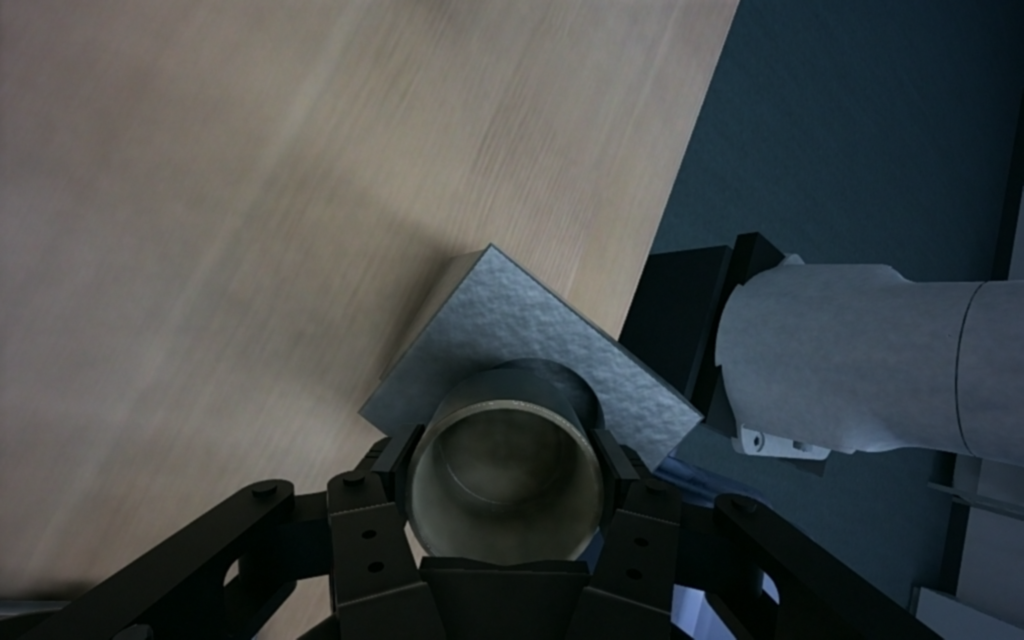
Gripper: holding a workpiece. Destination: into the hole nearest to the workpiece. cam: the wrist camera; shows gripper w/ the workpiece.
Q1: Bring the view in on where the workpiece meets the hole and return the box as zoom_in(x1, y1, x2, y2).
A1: zoom_in(330, 180, 700, 550)
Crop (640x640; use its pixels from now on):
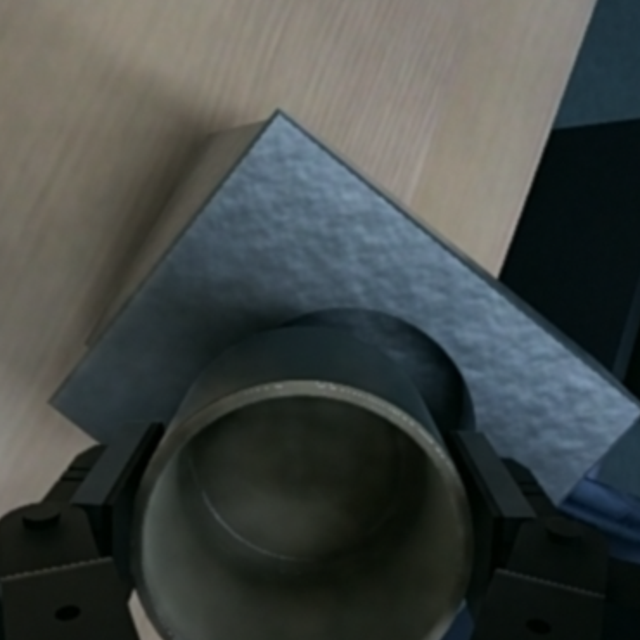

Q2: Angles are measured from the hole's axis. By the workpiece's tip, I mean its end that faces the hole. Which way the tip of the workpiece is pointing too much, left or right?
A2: It points too much to the left.

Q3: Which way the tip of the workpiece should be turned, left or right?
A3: It should be turned to the right.

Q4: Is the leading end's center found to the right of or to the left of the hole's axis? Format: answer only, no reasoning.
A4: Left

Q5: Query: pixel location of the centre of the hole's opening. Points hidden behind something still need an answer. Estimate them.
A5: (347, 432)

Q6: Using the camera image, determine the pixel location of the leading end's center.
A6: (303, 452)

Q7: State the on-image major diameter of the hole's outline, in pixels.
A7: 255 px

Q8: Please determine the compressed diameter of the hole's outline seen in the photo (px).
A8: 242 px

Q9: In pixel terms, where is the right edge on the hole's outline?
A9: (475, 448)

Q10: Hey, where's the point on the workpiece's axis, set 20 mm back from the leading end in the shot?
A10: (302, 495)

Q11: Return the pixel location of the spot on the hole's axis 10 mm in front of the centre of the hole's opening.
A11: (346, 449)

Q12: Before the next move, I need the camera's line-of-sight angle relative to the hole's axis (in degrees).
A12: 22°

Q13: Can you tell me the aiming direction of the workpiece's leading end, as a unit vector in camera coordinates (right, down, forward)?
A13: [-0.01, -0.14, 0.99]

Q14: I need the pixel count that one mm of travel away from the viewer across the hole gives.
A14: 4.2

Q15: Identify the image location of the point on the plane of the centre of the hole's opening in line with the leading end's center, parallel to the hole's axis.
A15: (307, 429)

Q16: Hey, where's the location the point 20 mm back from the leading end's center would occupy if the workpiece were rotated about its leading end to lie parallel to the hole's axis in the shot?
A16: (295, 495)

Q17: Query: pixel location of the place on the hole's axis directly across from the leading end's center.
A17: (346, 455)
